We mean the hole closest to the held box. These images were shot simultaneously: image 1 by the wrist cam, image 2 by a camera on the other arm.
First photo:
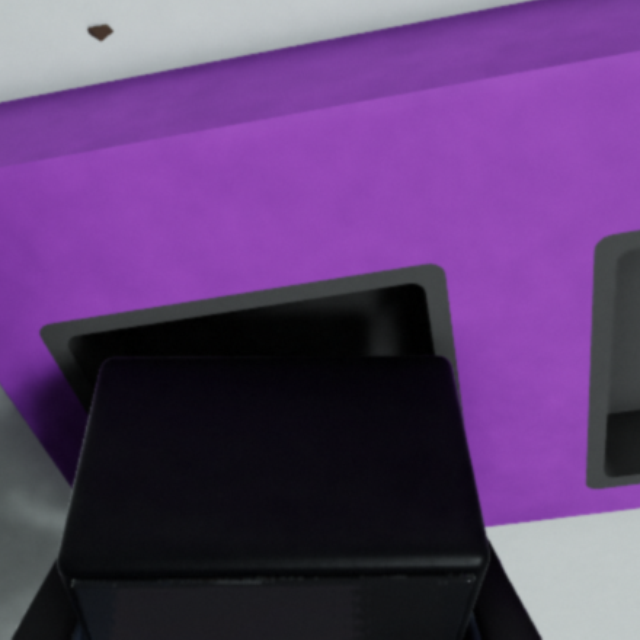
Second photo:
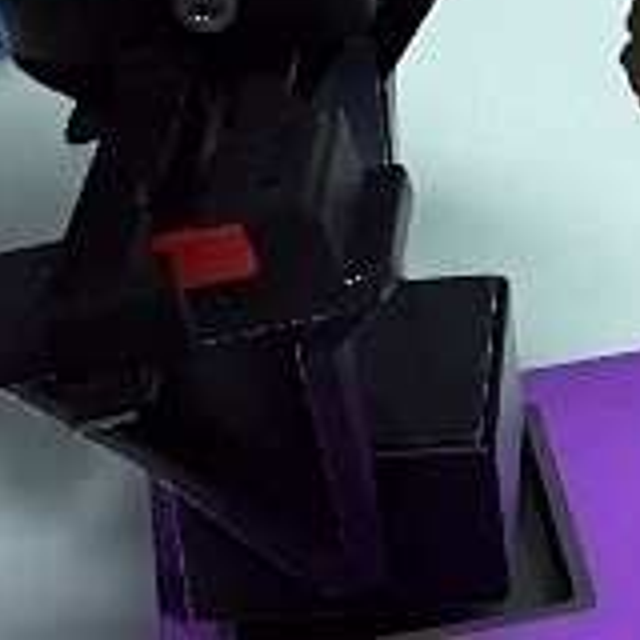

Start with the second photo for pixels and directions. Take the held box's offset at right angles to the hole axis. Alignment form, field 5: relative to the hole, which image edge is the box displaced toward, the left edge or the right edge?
Left edge
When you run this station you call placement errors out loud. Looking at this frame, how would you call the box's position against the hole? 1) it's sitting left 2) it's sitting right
1
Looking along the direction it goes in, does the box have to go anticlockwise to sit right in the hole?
Yes
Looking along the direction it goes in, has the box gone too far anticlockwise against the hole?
No
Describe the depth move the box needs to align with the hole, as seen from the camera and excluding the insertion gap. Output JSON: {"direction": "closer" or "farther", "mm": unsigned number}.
{"direction": "closer", "mm": 1}
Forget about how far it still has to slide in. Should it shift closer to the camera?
Yes
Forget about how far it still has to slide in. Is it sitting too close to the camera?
No
